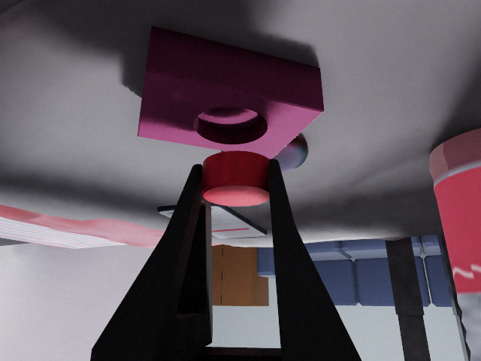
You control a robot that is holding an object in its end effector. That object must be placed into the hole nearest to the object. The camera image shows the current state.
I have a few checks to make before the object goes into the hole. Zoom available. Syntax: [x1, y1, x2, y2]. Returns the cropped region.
[170, 50, 330, 210]
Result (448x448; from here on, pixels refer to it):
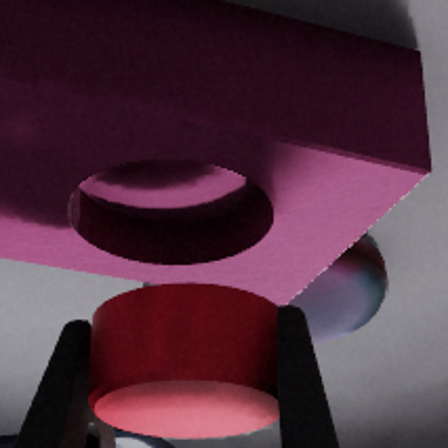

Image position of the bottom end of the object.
(189, 325)

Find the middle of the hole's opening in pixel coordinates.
(170, 217)

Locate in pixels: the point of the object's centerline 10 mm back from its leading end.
(188, 386)

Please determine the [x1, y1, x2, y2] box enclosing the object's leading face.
[92, 283, 286, 360]

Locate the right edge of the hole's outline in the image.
(273, 220)

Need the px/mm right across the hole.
6.4

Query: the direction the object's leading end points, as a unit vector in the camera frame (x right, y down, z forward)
[0.00, -0.93, 0.36]

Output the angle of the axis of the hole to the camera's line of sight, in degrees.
60°

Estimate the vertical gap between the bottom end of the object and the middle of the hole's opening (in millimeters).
16 mm

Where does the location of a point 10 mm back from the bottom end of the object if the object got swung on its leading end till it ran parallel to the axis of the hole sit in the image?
(188, 386)

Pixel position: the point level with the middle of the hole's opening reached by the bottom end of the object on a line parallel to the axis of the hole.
(190, 234)

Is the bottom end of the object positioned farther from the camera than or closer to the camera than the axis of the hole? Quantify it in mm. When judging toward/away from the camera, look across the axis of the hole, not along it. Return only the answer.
farther, 5 mm
